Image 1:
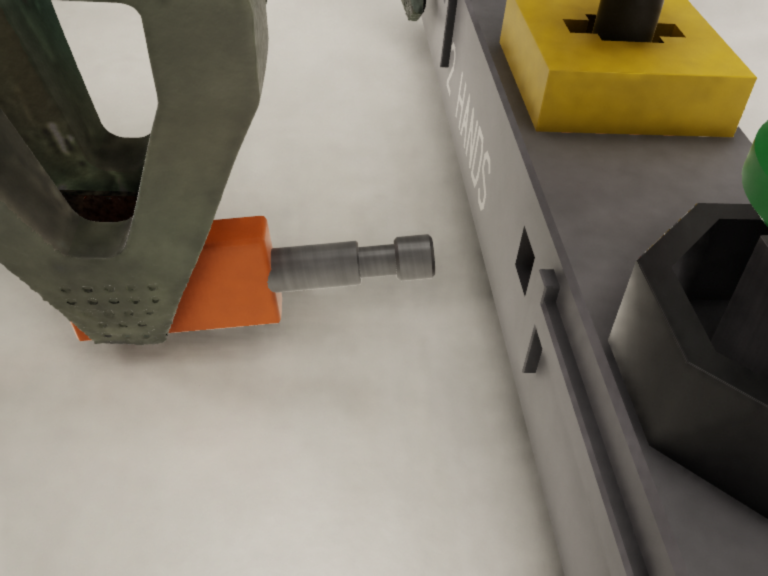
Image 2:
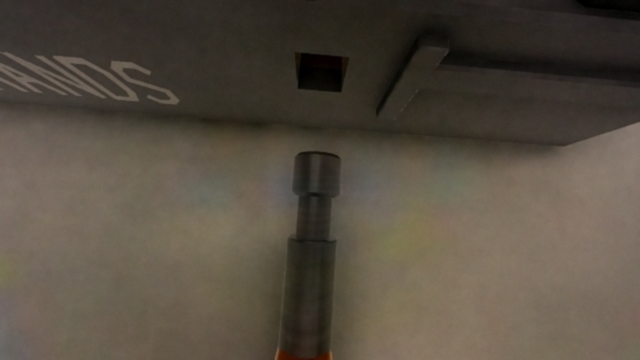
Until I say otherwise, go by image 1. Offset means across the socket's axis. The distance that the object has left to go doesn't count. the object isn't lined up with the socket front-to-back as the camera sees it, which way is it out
forward, toward the camera
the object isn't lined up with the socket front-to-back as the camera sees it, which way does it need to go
back, away from the camera
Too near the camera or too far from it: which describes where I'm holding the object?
Too near the camera.
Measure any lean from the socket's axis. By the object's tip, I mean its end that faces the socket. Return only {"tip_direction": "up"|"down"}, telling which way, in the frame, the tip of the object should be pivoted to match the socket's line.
{"tip_direction": "down"}
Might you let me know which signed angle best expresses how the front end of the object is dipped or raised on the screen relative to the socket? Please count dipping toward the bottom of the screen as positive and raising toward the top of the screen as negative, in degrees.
-6°
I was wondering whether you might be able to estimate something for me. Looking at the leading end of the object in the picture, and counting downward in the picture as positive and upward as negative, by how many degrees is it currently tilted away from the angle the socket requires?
-6°
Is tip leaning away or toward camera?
toward
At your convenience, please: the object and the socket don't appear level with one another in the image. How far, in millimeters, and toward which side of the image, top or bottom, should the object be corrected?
Toward the bottom, 1 mm
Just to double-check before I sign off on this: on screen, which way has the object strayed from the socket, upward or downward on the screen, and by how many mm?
Upward, 1 mm
